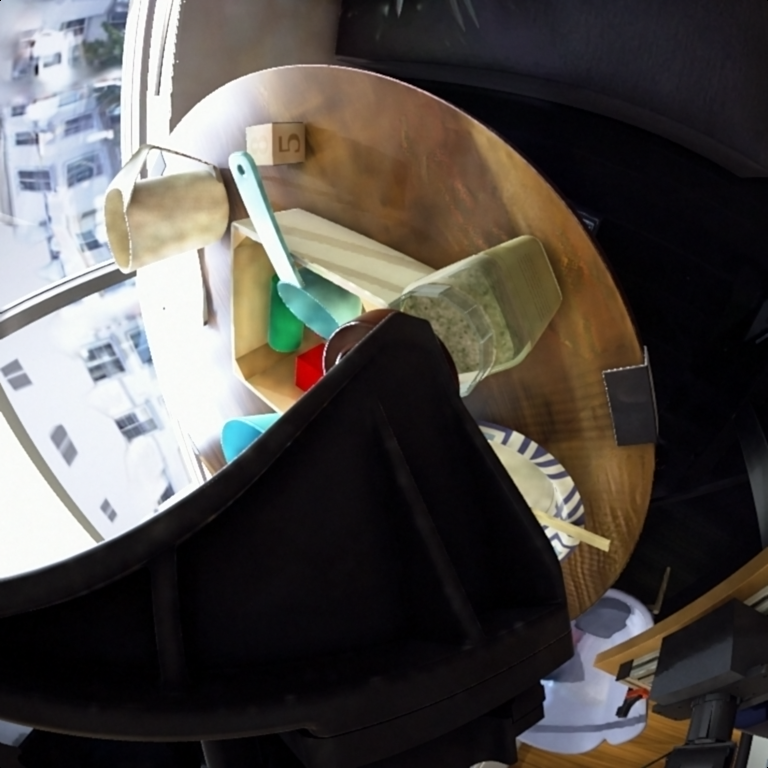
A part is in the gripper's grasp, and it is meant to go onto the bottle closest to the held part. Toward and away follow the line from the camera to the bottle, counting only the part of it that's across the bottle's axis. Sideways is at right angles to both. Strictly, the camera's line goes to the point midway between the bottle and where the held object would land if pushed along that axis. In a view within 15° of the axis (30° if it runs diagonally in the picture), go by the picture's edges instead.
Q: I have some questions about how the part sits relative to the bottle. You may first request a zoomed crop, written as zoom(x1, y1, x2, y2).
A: zoom(330, 230, 570, 470)
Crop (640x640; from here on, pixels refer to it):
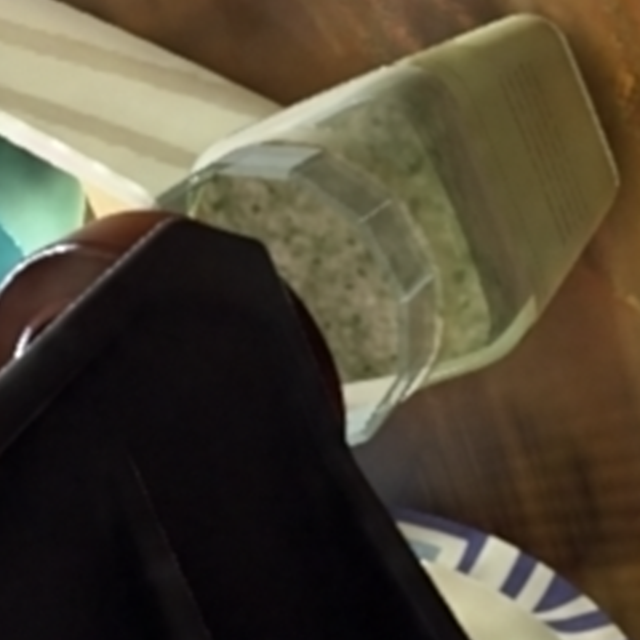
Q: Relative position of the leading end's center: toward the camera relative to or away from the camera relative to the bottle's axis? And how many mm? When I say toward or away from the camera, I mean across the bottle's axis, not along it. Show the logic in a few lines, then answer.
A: Leading end at (180,384), bottle at (261,317)
Gap along the axis ≈ 8.0 mm
Pushed straight on, it lands at (214,357)
Its miss has a component of 61.9 px away from the camera
Scale that way ≈ 6.24 px/mm
Offset = 61.9 / 6.24 = 9.9 mm
Answer: 9.9 mm away
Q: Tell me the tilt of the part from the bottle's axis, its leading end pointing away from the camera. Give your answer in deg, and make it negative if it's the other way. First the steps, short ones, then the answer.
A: If it were straight, the part would be seen about 44° from end-on
It's seen about 45° from end-on
Its back end leans 45 - 44 = 1° away from the camera, so its leading end points toward the camera
Answer: -1
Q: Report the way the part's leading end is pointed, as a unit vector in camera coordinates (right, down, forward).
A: [0.58, -0.45, 0.68]
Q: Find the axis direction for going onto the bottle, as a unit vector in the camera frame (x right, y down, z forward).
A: [0.57, -0.44, 0.69]
